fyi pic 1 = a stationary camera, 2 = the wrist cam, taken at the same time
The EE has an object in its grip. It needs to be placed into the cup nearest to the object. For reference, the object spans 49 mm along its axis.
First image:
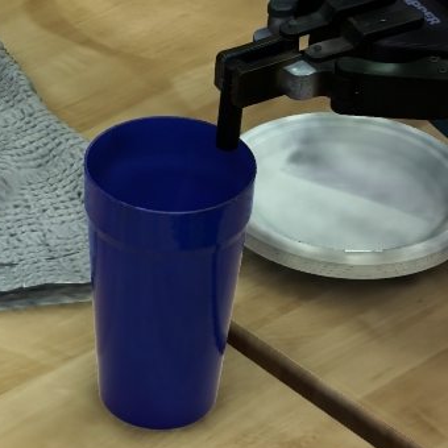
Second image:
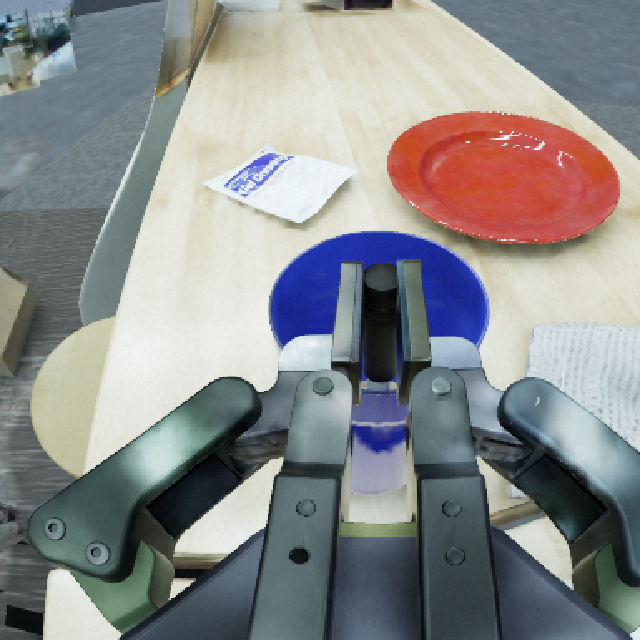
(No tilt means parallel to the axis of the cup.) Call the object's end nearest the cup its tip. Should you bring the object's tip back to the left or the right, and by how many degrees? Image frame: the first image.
The right, 2°
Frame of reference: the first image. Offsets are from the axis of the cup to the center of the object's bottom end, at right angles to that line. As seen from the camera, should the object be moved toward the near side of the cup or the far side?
near
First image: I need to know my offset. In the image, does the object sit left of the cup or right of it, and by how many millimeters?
Right of it, 28.0 mm
